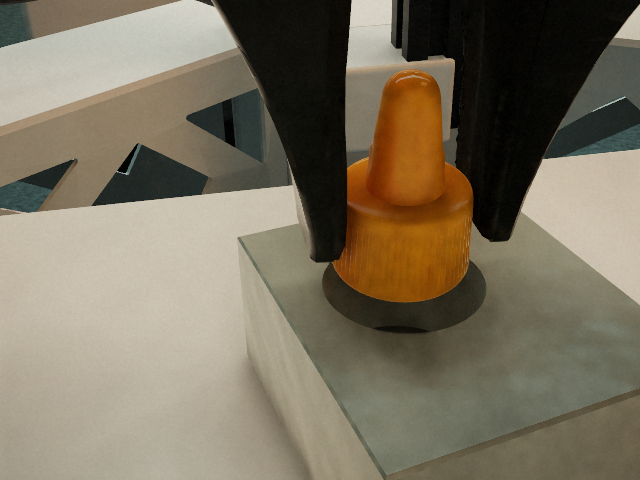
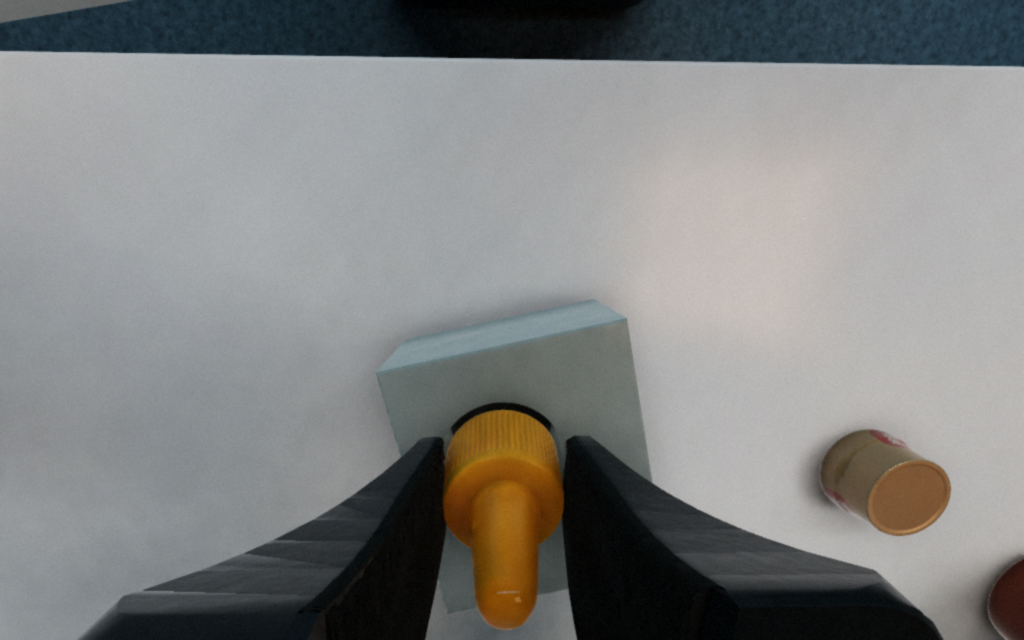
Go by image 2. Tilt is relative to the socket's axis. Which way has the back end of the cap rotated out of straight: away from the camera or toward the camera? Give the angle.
Away from the camera, 5°

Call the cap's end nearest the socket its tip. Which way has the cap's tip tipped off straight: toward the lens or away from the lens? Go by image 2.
Toward the lens, by 5°.

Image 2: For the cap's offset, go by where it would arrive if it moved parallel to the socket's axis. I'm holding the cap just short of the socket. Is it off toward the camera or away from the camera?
It's off toward the camera.
